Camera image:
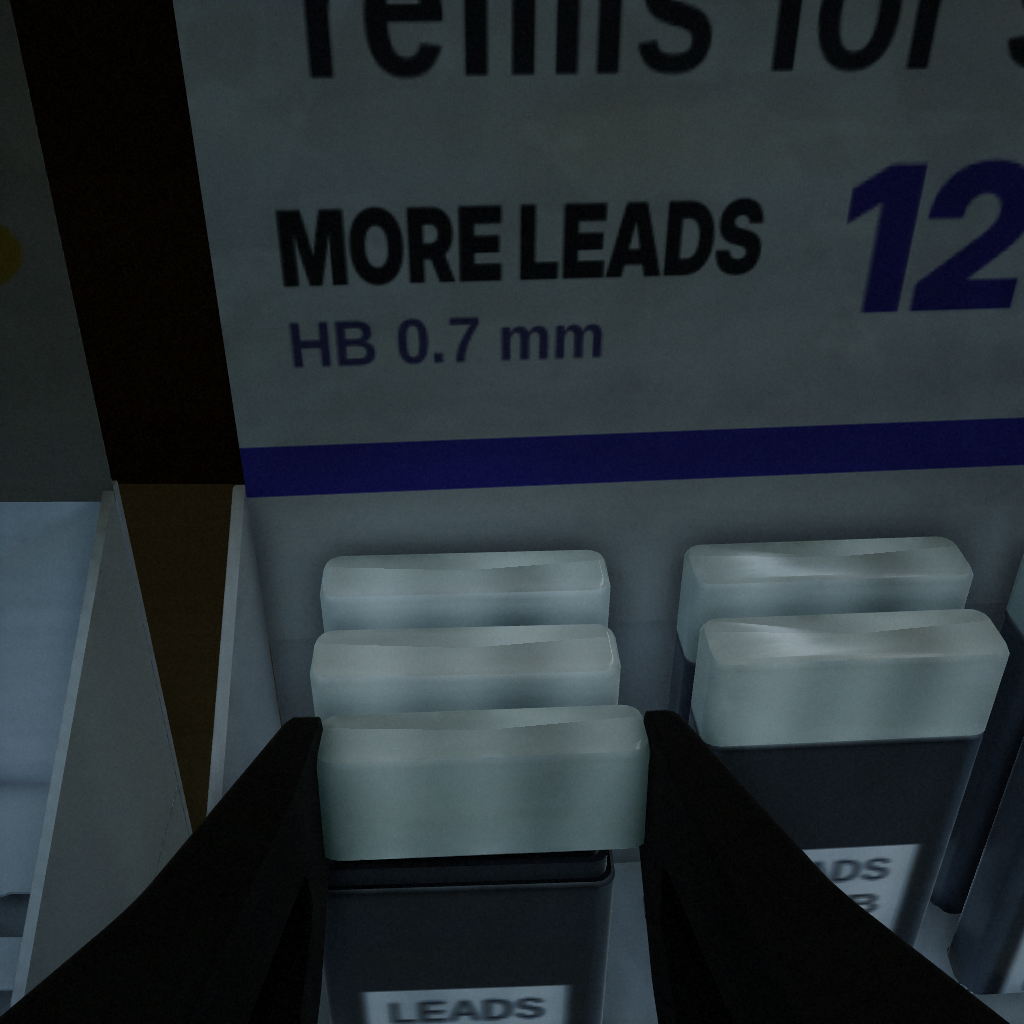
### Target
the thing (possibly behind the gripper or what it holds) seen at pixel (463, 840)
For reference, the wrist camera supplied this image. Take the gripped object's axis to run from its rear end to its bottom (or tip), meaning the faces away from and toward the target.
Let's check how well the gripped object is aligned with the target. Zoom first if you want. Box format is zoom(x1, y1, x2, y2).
zoom(50, 444, 630, 1024)
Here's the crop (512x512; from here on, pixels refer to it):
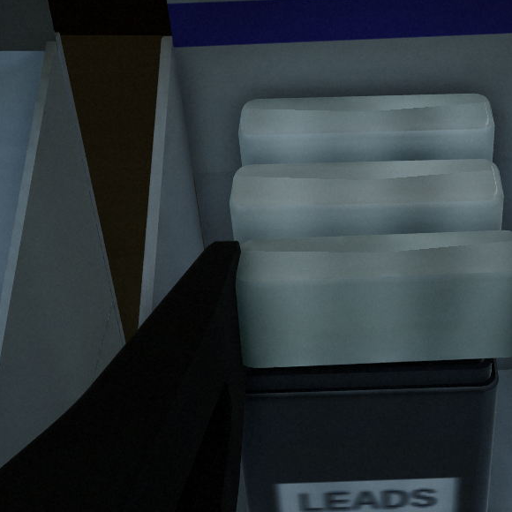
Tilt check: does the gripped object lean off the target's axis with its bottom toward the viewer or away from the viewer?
toward
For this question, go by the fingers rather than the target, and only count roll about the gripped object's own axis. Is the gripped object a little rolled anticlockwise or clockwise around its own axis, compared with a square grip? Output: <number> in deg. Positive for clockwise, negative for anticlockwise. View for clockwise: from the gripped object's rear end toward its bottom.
-1
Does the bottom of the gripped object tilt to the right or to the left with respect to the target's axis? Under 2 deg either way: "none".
none
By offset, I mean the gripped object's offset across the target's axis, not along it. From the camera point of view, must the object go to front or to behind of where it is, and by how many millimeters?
To behind, 3 mm
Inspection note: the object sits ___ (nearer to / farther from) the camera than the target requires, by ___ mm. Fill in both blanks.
Nearer to, 3 mm
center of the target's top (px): (364, 350)
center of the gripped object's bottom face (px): (383, 339)
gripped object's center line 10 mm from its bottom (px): (381, 267)
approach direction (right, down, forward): [-0.01, 0.84, 0.55]
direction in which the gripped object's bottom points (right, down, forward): [0.01, 0.91, 0.42]
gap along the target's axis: 6 mm
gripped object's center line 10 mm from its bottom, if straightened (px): (383, 276)
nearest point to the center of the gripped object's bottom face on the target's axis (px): (363, 318)
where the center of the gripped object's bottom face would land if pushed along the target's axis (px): (383, 372)
